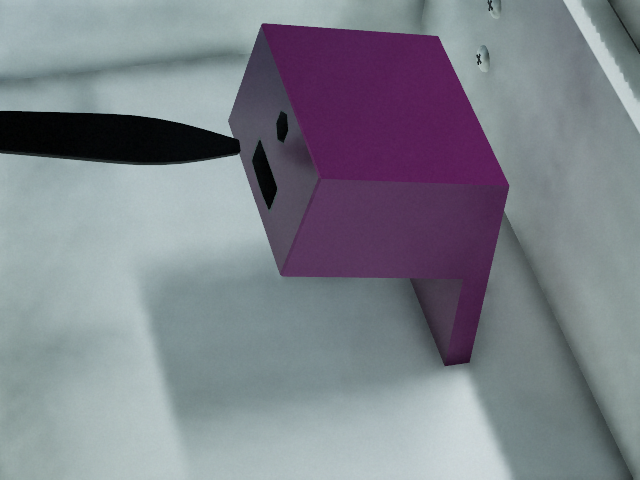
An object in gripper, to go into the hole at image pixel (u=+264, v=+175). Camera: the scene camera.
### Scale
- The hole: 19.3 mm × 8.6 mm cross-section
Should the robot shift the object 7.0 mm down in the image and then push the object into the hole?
No. Swing the object's rear end 3° farther from the camera, pivoting on its leading end. Turn it 22° counterclockwise, as seen from its rear end. Then make that move, and slide it straight in.
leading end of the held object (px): (238, 147)
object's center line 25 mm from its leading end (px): (148, 142)
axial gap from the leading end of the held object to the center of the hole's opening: 6.8 mm
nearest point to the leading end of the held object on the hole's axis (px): (239, 174)
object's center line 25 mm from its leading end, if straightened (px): (146, 143)
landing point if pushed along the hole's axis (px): (263, 148)
